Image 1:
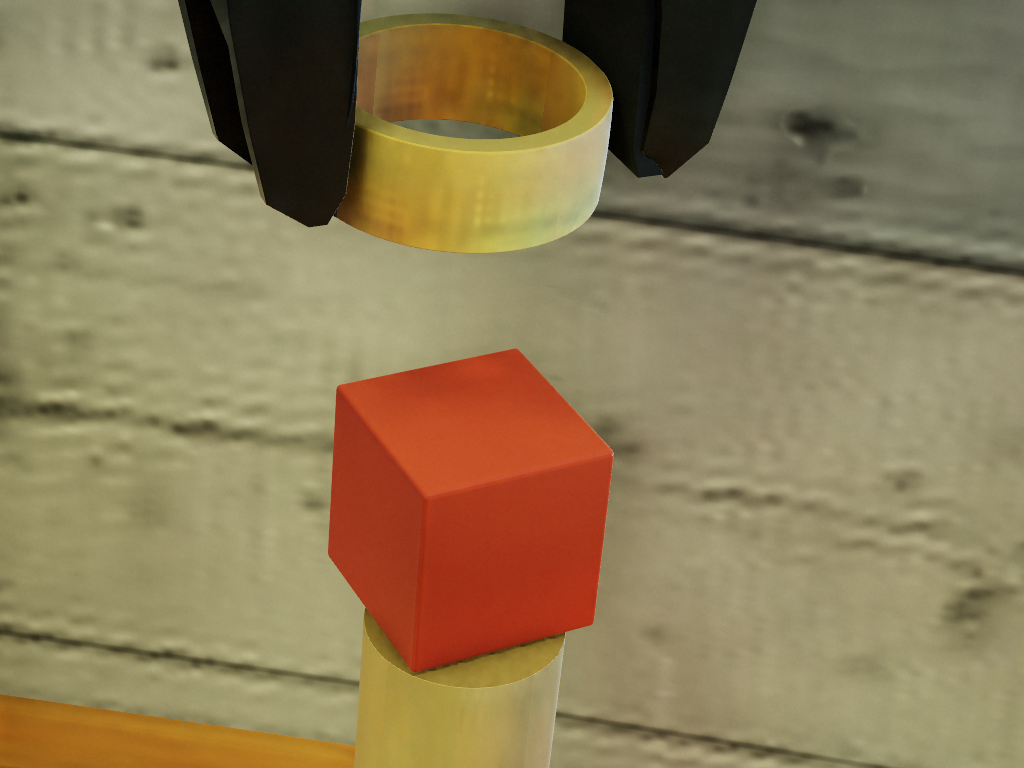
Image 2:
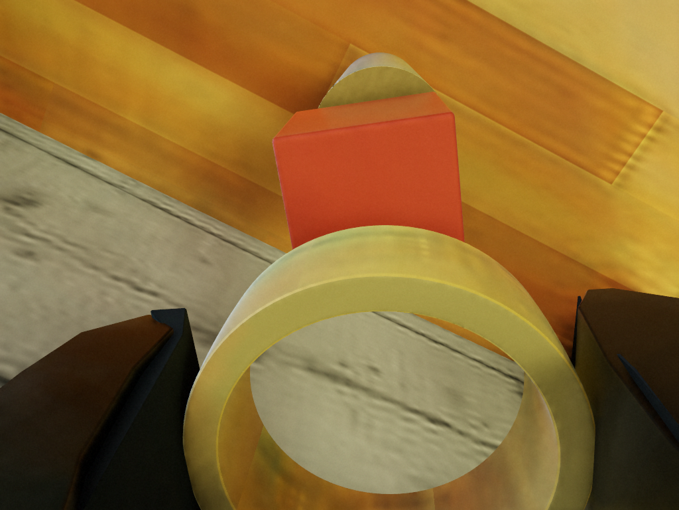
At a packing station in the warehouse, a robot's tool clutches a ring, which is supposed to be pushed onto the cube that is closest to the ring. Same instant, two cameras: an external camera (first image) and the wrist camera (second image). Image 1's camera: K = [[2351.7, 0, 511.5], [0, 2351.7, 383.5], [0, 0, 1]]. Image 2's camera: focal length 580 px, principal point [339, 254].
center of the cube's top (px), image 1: [473, 416]
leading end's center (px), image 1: [450, 177]
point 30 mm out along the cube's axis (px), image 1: [491, 228]
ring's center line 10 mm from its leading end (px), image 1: [457, 111]
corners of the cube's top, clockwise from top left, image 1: [333, 382], [518, 344], [617, 451], [424, 496]
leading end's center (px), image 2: [384, 383]
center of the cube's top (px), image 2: [373, 213]
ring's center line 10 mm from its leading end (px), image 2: [384, 435]
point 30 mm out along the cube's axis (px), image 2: [371, 288]
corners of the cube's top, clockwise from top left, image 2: [269, 137], [456, 110], [469, 284], [300, 303]
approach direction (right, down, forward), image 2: [0.06, -0.36, 0.93]
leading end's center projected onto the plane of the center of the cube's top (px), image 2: [382, 281]
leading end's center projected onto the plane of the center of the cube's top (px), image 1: [435, 371]

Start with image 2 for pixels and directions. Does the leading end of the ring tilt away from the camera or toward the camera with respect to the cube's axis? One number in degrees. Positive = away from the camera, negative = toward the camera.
1

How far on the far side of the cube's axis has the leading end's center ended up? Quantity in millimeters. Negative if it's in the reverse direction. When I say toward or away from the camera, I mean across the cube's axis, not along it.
12.2

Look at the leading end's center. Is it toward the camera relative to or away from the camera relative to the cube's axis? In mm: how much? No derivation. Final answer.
away, 12.2 mm

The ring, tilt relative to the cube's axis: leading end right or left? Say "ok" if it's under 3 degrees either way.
ok

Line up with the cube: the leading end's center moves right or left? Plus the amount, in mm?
left, 1.5 mm

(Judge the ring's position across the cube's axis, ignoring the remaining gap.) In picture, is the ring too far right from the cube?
Yes
